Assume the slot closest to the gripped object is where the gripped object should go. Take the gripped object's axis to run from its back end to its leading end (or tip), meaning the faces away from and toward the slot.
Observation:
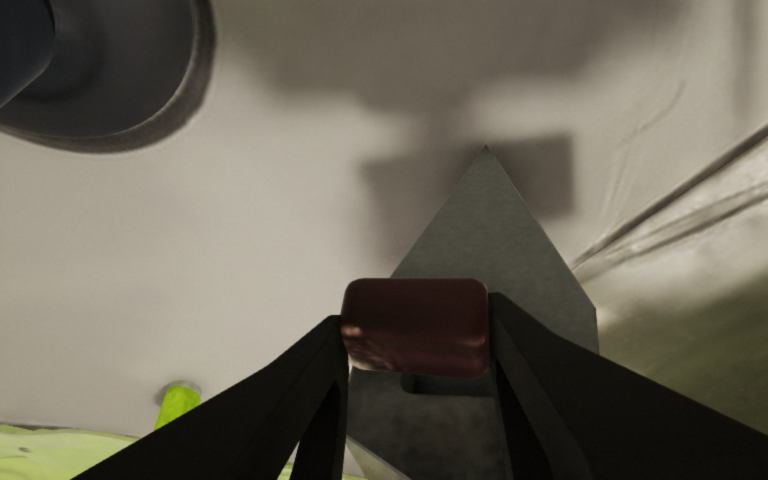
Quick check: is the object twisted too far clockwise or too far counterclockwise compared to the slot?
clockwise

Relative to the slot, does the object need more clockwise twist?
No.

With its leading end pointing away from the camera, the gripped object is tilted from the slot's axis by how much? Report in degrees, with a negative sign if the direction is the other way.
10

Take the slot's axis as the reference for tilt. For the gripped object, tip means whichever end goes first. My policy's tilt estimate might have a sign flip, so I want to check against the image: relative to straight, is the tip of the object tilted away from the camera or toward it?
The tip is tilted away from the camera.
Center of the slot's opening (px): (469, 367)
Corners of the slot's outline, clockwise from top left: (406, 340), (539, 339), (540, 398), (397, 396)
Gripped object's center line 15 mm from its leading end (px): (407, 320)
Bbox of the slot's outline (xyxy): [397, 339, 540, 398]
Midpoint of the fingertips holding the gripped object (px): (416, 328)
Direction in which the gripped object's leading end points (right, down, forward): [0.24, 0.53, 0.81]
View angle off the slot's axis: 33°
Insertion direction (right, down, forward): [0.24, 0.67, 0.70]
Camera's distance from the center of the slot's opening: 16.2 cm

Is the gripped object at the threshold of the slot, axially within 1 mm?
No
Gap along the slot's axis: 1.35 cm
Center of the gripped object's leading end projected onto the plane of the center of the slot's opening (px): (431, 378)
